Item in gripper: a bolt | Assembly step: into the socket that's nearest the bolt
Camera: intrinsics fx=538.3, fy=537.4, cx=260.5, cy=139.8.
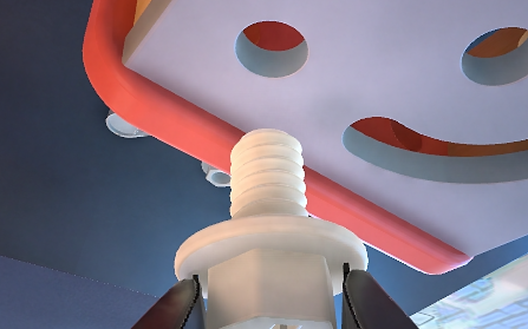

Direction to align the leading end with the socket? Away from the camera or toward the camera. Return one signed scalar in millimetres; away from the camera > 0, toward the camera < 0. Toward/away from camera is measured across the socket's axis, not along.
-8.4
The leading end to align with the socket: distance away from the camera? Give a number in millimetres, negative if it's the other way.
-8.4
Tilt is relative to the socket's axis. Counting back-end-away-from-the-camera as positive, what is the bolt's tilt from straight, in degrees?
3 degrees
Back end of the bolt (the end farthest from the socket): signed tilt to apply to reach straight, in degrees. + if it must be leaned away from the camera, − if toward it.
-3°
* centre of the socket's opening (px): x=271, y=51
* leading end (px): x=268, y=144
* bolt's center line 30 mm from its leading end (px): x=274, y=287
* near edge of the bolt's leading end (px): x=270, y=124
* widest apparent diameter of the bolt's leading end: 64 px
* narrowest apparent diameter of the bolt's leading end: 38 px
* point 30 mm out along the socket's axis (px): x=257, y=162
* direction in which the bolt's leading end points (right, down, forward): [-0.03, -0.80, 0.60]
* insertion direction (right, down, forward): [0.09, -0.76, 0.64]
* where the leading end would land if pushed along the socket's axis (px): x=275, y=80
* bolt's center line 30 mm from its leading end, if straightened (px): x=252, y=283
